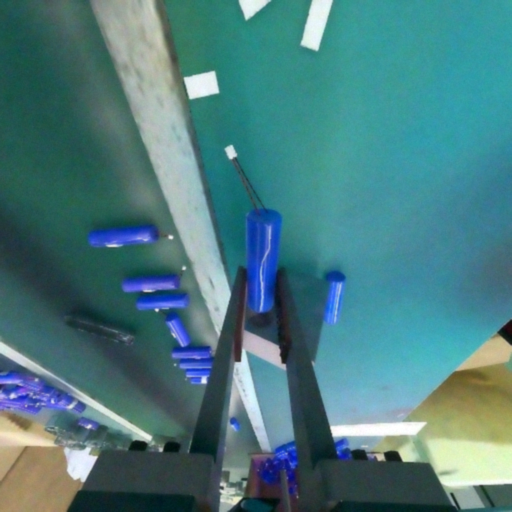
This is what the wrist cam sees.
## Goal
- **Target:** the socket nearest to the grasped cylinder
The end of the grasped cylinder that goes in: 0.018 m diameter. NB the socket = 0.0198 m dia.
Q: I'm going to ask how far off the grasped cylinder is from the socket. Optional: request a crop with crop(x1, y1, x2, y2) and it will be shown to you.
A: crop(200, 220, 330, 350)
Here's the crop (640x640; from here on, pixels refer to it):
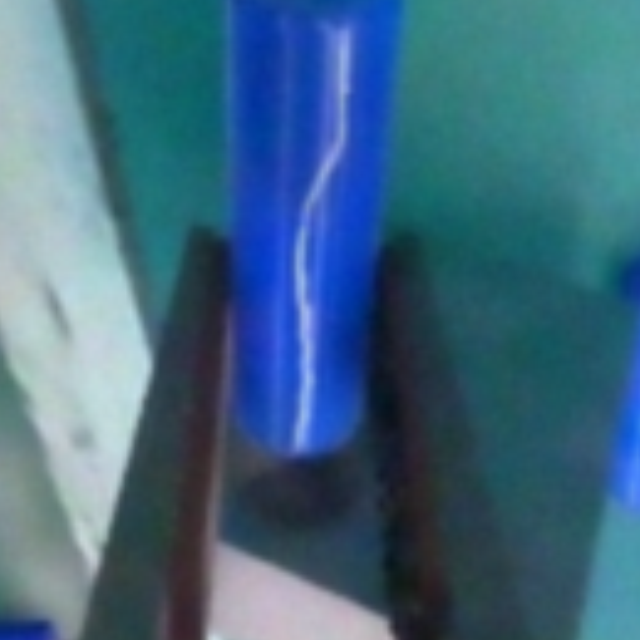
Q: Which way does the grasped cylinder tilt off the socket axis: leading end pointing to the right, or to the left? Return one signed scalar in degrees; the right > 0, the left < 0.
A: 3
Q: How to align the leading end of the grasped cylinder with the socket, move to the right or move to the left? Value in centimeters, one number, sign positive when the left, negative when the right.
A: -0.10
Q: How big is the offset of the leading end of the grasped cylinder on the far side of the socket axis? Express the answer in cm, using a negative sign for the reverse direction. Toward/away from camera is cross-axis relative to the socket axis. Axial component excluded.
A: 0.28
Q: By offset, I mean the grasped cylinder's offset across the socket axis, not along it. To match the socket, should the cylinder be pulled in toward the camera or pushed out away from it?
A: Pulled in
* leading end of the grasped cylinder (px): (297, 408)
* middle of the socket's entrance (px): (296, 470)
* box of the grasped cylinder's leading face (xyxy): [234, 361, 360, 461]
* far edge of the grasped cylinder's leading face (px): (303, 361)
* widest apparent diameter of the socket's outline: 137 px
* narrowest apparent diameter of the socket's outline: 113 px
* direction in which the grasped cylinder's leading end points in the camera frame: [-0.01, 0.80, 0.60]
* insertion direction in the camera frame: [-0.07, 0.81, 0.59]
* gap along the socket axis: 1.02 cm
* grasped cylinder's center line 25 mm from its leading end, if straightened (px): (313, 279)
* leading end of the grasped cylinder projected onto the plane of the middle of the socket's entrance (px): (291, 453)
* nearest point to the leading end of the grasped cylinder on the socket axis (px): (302, 425)
